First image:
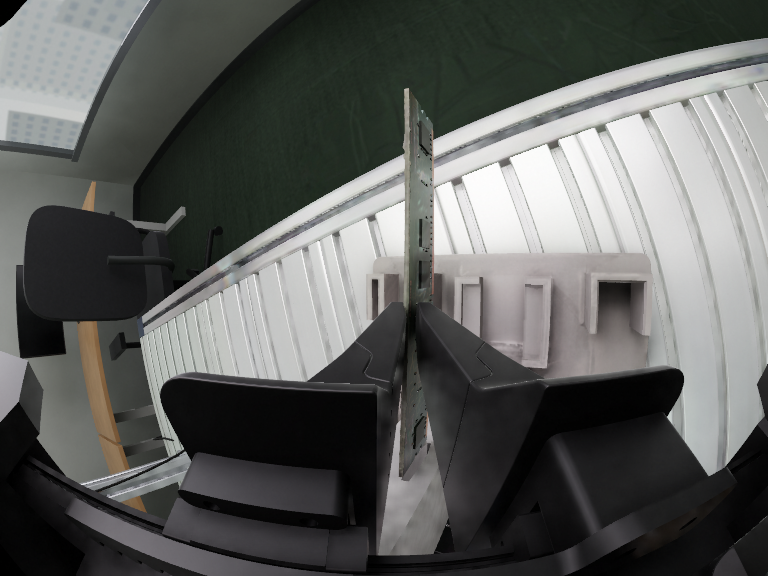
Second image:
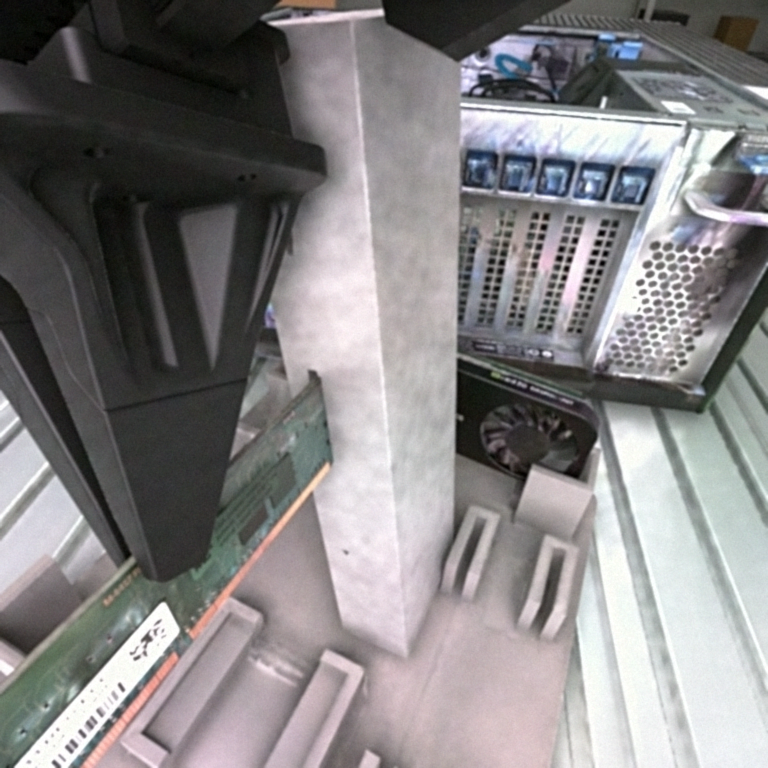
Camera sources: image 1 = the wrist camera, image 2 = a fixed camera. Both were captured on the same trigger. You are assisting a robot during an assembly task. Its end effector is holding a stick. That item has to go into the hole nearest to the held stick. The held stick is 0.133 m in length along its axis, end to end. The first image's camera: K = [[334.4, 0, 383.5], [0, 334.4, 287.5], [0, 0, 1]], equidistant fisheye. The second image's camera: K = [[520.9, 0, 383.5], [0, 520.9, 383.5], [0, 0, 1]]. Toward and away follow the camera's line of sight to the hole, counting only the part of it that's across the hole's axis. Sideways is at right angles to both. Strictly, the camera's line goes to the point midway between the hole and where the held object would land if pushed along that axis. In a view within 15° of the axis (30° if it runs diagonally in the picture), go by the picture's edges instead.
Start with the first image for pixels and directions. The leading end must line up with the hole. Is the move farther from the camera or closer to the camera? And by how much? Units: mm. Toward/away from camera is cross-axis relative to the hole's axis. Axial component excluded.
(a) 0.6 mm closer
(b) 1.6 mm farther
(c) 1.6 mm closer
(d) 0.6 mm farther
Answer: c
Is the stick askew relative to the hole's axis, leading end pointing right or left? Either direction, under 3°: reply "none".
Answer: none
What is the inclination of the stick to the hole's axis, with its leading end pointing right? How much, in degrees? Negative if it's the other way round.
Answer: -1
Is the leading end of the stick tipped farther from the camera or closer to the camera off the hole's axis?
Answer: Farther
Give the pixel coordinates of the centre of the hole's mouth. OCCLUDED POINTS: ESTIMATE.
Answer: (418, 460)
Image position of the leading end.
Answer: (414, 456)
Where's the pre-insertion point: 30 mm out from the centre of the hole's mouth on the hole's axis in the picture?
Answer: (420, 389)
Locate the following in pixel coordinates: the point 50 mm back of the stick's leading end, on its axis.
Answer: (419, 333)
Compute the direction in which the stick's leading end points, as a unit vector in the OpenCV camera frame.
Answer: [-0.01, 1.00, 0.05]
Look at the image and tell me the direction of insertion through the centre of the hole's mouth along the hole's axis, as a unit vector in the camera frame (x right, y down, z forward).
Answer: [-0.01, 1.00, 0.02]
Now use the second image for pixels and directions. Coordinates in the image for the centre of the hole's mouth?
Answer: (320, 415)
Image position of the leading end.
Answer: (326, 421)
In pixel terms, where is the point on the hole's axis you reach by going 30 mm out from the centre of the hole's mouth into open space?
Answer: (256, 491)
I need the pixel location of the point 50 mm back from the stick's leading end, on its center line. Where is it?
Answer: (200, 562)
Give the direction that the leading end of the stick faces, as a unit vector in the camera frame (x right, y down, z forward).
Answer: [0.45, -0.54, 0.71]
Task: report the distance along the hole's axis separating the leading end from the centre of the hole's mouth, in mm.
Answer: 0.6 mm
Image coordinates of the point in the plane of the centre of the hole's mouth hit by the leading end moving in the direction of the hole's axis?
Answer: (327, 420)
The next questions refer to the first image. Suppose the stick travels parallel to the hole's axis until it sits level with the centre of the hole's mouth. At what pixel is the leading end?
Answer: (414, 458)
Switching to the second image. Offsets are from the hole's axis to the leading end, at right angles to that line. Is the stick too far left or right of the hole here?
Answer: right
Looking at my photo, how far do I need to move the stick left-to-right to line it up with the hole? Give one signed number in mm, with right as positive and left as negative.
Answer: -2.2 mm
